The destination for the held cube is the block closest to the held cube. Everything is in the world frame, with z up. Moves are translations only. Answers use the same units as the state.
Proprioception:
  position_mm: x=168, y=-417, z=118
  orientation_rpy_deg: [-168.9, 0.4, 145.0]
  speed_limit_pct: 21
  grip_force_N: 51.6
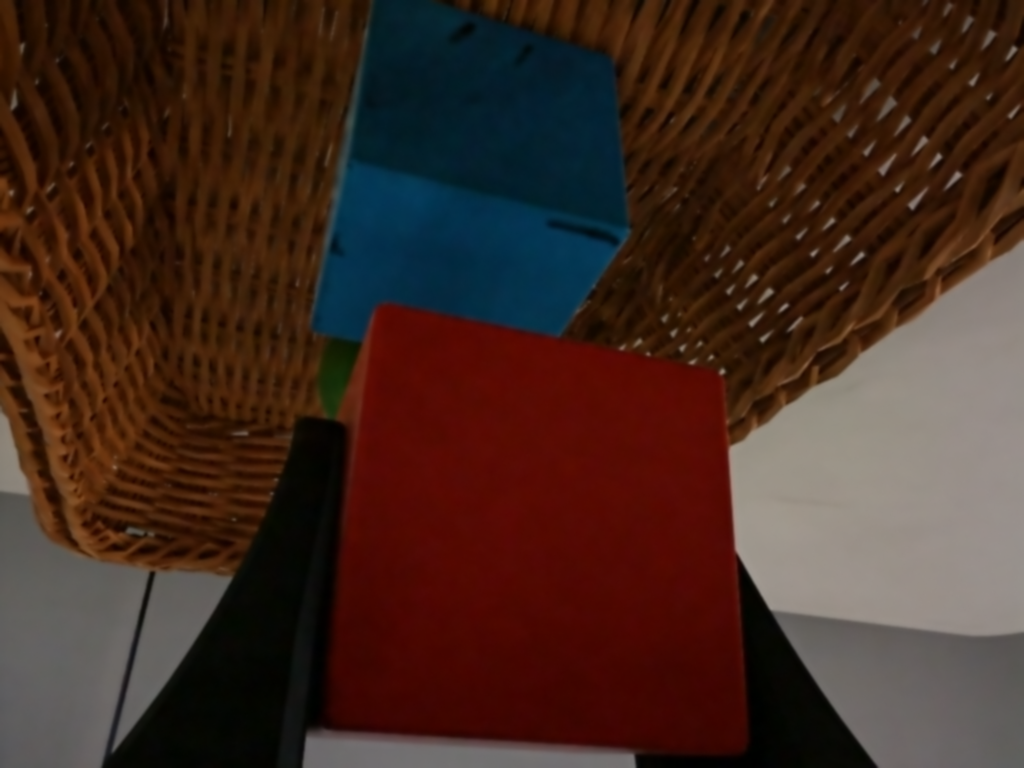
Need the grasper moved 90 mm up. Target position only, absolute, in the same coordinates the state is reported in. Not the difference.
x=168, y=-417, z=208
